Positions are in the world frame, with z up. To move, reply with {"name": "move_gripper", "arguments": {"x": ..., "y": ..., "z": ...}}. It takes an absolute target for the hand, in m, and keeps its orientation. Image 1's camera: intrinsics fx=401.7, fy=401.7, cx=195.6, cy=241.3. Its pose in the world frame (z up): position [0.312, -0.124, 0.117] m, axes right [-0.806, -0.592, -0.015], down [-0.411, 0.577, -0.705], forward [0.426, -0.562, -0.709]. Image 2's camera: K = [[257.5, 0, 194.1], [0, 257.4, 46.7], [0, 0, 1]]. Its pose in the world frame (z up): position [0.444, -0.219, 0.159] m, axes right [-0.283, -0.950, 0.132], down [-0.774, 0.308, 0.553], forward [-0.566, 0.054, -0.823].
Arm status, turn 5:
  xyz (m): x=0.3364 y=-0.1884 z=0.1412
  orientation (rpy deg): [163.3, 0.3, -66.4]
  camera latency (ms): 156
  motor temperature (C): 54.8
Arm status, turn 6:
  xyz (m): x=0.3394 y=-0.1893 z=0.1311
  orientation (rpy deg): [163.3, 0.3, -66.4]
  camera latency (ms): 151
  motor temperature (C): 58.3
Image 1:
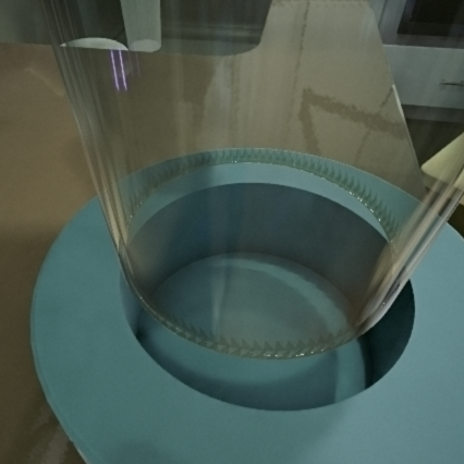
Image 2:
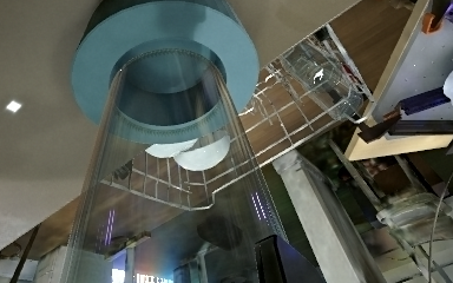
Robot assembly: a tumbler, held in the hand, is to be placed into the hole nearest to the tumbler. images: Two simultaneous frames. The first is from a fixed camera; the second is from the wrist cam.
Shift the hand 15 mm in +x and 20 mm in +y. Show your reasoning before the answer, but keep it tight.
Now at x=0.3394 y=-0.1893 z=0.1311
Move by x=0.0150 y=0.0200 z=0.0000
x: 0.3394 + 0.0150 = 0.3544
y: -0.1893 + 0.0200 = -0.1693
z: 0.1311 + 0.0000 = 0.1311
Answer: {"name": "move_gripper", "arguments": {"x": 0.3544, "y": -0.1693, "z": 0.1311}}
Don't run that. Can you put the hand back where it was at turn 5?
{"name": "move_gripper", "arguments": {"x": 0.3364, "y": -0.1884, "z": 0.1412}}
